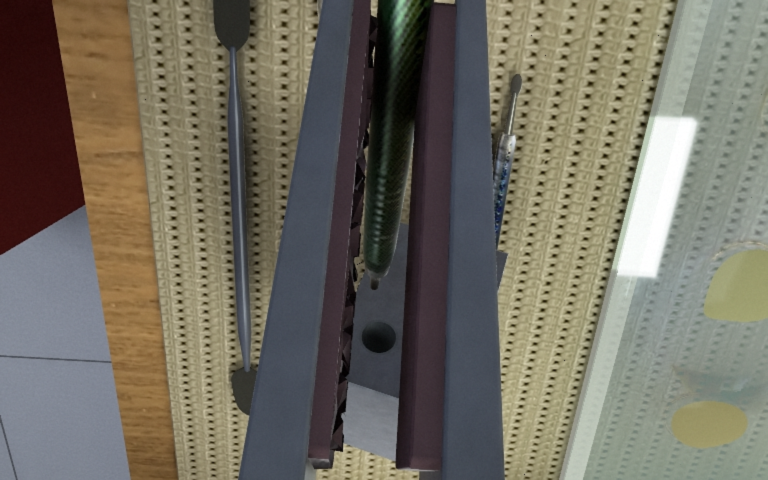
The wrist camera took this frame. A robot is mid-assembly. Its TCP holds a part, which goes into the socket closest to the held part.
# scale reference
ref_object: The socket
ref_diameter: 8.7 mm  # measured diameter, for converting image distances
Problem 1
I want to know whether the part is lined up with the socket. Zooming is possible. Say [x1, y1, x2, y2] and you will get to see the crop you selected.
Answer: [240, 160, 490, 410]
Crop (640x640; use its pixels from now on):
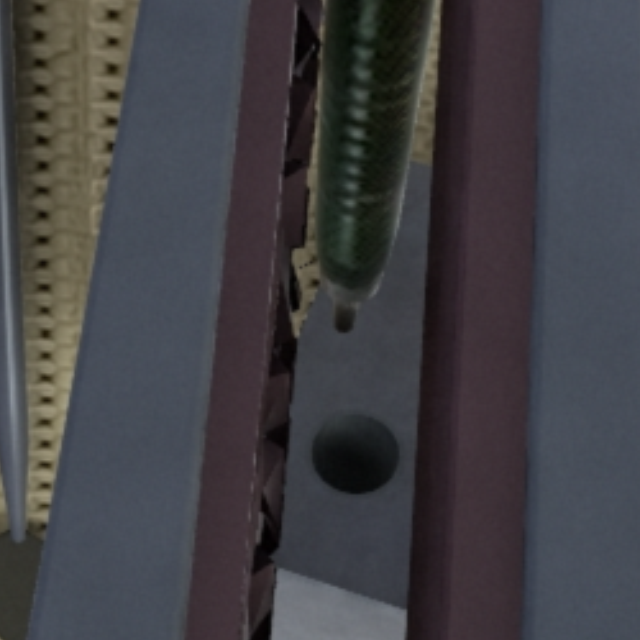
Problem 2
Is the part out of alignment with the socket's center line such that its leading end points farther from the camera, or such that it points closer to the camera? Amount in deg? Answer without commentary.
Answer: 0.7° farther
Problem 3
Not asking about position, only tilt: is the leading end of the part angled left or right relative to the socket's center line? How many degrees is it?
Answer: 1.1° left
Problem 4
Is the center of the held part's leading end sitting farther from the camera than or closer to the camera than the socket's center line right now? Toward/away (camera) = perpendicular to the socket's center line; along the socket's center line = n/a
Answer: closer
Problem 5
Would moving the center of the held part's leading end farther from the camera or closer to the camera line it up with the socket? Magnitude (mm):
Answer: 1.0 mm farther
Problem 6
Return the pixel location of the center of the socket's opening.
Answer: [355, 453]
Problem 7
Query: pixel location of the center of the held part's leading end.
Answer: [343, 326]
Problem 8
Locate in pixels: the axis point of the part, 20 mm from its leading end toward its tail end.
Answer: [357, 191]
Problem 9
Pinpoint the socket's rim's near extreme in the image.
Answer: [352, 494]
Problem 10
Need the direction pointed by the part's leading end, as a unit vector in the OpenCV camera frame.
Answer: [-0.06, 0.57, 0.82]
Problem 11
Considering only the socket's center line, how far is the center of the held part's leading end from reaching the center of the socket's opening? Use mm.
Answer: 25.4 mm
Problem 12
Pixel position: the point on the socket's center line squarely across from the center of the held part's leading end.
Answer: [366, 318]
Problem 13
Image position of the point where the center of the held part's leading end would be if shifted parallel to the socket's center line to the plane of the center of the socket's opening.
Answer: [335, 461]
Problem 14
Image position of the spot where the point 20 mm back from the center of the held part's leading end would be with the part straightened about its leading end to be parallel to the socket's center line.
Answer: [352, 188]
